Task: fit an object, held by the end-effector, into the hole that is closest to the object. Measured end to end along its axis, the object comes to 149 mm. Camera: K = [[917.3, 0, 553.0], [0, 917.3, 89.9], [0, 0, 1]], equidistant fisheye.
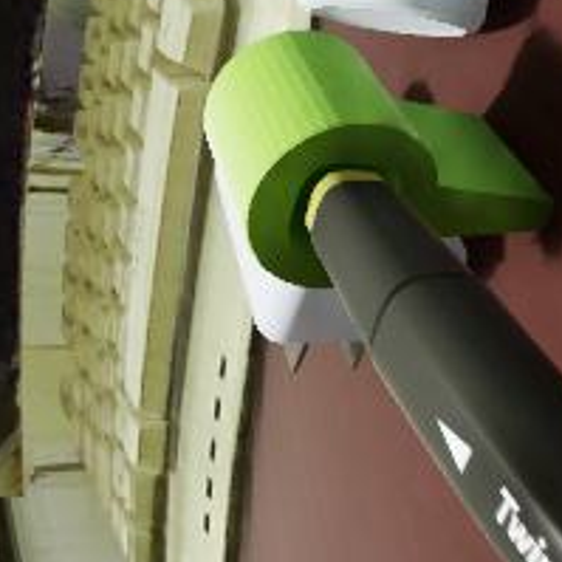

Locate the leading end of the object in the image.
(343, 201)
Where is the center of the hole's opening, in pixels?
(345, 210)
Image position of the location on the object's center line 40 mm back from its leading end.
(490, 406)
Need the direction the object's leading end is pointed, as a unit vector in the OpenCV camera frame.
[-0.55, -0.47, 0.69]
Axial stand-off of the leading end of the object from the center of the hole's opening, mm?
1.2 mm
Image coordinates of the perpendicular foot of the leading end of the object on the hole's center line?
(347, 215)
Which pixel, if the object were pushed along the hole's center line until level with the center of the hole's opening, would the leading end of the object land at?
(340, 197)
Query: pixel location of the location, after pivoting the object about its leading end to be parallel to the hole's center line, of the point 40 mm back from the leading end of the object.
(468, 414)
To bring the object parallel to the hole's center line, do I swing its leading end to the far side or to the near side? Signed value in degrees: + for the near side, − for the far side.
-1
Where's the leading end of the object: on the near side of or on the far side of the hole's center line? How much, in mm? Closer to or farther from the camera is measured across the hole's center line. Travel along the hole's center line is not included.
near side, 2.6 mm
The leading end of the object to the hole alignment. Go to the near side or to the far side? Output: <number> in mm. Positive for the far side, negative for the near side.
+2.6
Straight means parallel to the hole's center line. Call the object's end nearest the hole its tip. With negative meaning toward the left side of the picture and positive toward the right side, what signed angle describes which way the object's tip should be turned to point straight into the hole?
+4°
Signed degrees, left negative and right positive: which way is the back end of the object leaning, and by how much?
+4°
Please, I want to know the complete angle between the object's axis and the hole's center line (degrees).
4°
